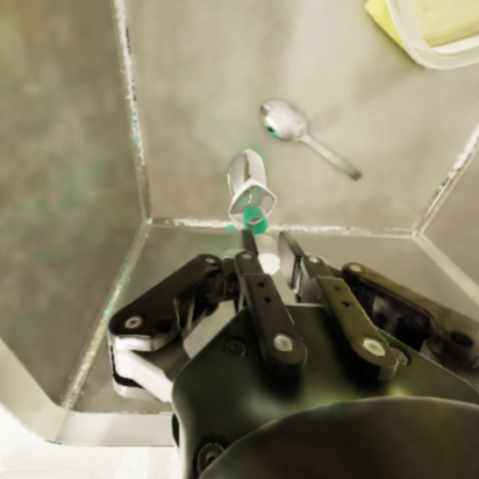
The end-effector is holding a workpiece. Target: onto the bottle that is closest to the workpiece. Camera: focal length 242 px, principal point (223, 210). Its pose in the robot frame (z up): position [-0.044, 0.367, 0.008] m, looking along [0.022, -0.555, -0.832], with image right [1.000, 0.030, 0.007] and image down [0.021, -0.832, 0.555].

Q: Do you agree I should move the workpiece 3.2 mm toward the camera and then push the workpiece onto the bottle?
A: Not yet. That move goes the wrong way. Shift the workpiece 3.2 mm away from the camera. Then slide it straight on.
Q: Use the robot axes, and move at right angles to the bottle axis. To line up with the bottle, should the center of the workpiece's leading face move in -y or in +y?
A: -y
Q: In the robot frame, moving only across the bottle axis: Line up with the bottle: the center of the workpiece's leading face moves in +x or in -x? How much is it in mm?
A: +x, 0.7 mm
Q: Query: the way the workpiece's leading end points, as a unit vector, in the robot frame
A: [-0.03, 0.00, -1.00]
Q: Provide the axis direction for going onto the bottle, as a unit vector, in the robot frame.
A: [0.00, 0.00, -1.00]
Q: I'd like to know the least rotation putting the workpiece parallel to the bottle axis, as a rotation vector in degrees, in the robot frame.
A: [0, -2, 0]
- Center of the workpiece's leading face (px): (259, 247)
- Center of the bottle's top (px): (255, 226)
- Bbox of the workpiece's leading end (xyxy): [244, 234, 275, 258]
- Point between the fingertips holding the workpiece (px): (263, 245)
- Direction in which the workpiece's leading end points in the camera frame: [-0.03, -0.56, 0.83]
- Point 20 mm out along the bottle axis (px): (258, 241)
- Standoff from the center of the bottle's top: 29.5 mm
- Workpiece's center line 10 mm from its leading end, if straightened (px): (261, 256)
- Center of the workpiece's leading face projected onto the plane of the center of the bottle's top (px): (255, 223)
